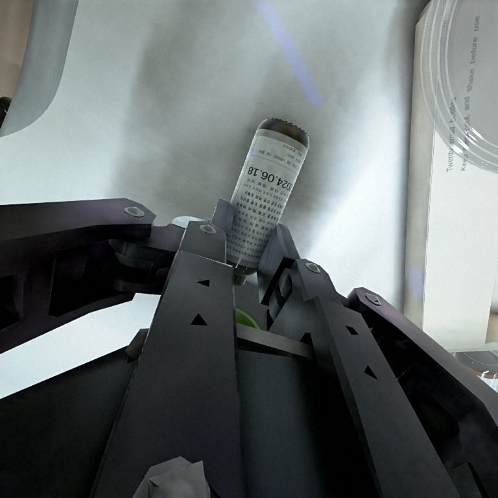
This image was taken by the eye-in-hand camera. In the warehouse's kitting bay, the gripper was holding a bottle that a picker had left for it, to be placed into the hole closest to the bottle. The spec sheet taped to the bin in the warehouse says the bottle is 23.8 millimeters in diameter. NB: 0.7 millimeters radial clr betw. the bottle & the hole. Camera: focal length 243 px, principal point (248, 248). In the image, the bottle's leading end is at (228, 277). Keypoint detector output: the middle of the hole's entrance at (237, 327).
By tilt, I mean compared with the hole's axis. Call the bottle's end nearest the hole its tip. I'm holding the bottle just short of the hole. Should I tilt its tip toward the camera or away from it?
Away from the camera.
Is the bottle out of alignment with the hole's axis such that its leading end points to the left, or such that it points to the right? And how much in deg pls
right, 10°
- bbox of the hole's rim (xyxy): [215, 309, 258, 347]
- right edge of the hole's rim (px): (258, 341)
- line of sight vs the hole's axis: 55°
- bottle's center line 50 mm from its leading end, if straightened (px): (285, 186)
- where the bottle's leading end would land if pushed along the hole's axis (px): (209, 309)
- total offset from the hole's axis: 17 mm
